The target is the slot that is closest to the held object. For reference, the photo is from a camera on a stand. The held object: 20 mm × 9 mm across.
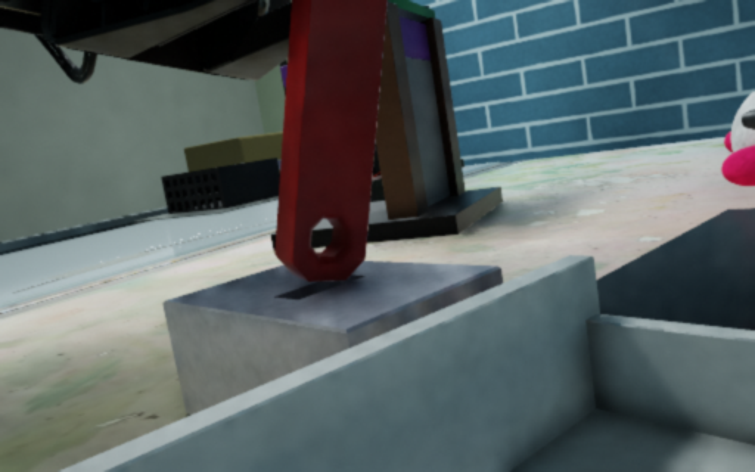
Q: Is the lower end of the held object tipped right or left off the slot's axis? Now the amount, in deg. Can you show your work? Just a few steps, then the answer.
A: Lower end at (319,277)
50 mm back along its center line: (335,63)
If it were straight, that would be at (281,65)
The difference has a component of 53.8 px right
At about 4.38 px/mm, that's 53.8 / 4.38 = 12.3 mm
Its back end leans asin(12.3 / 50) = 14° that way, so its lower end points left
So: 14 degrees left

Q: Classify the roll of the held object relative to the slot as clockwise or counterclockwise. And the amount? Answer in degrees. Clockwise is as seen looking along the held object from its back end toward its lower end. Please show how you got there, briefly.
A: Across its lower end, its midline runs from (294,278) to (342,276)
Matched to the slot, that would run from (297,279) to (339,275)
So it's rolled about 10° clockwise
So: 10 degrees clockwise
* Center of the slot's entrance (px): (320,286)
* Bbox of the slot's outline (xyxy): [272, 274, 366, 300]
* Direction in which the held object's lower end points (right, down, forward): [-0.09, 0.99, 0.12]
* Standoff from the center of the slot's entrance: 2.0 mm
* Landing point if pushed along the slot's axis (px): (320,285)
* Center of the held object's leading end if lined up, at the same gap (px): (319,278)
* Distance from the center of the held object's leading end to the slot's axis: 0.7 mm
